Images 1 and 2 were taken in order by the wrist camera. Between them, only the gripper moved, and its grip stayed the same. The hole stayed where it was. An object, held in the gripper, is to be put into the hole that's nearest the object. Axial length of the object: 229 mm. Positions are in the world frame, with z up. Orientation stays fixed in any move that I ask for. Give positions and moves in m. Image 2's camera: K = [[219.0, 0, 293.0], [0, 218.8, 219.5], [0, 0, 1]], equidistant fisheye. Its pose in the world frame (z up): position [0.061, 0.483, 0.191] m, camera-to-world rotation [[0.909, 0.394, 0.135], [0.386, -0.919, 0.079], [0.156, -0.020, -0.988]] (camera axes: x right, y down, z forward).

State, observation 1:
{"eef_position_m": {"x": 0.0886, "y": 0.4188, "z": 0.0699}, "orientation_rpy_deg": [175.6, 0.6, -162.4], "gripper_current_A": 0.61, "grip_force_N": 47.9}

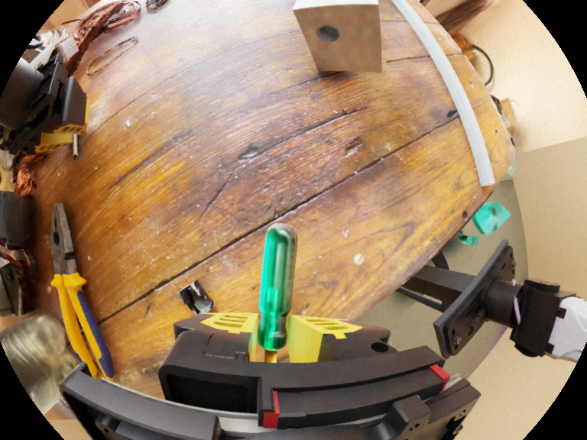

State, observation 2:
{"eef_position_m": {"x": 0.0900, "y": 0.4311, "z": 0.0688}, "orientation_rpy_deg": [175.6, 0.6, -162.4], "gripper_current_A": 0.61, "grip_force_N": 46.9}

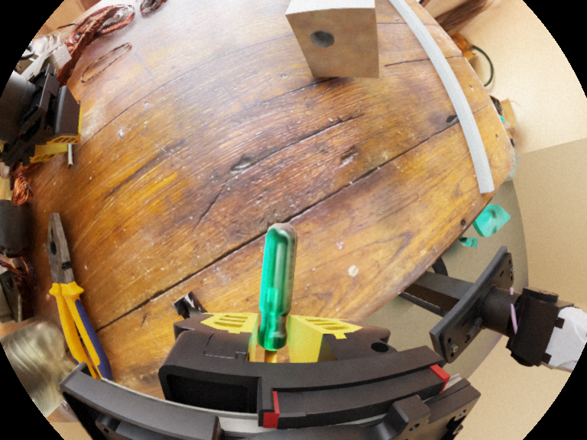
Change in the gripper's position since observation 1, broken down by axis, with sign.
{"x": 0.0014, "y": 0.0123, "z": -0.0011}
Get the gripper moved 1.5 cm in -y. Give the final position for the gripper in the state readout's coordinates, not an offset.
{"x": 0.0900, "y": 0.4161, "z": 0.0688}
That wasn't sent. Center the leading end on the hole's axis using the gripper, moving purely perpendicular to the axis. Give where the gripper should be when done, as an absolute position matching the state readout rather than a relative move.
{"x": 0.0909, "y": 0.4313, "z": 0.0622}
